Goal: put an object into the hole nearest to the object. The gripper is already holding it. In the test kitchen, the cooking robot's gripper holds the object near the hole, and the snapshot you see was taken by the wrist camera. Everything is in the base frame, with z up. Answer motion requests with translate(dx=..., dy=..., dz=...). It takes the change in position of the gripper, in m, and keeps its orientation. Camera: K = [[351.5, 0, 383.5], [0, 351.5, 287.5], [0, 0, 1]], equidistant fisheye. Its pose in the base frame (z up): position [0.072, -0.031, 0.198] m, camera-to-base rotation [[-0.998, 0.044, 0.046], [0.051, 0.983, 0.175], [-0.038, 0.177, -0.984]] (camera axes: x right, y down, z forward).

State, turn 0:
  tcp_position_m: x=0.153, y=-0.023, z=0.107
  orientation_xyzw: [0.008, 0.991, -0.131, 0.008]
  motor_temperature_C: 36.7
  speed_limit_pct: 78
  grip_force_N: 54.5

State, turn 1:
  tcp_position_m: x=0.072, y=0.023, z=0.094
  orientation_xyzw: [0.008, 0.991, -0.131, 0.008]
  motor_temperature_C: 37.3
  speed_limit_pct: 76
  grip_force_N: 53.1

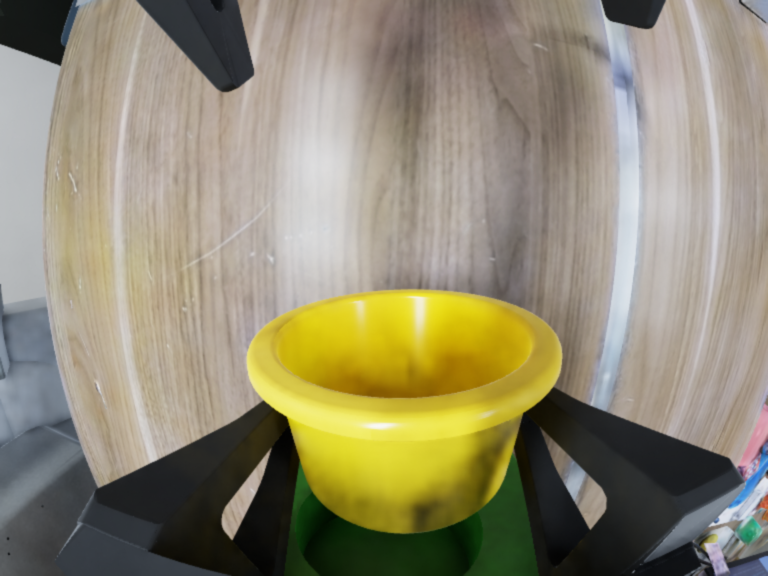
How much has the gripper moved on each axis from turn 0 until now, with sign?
x=-0.081, y=0.046, z=-0.013
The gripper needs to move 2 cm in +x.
translate(dx=0.020, dy=0.000, dz=0.000)
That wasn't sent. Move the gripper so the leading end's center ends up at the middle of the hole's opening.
translate(dx=0.007, dy=0.035, dz=-0.001)
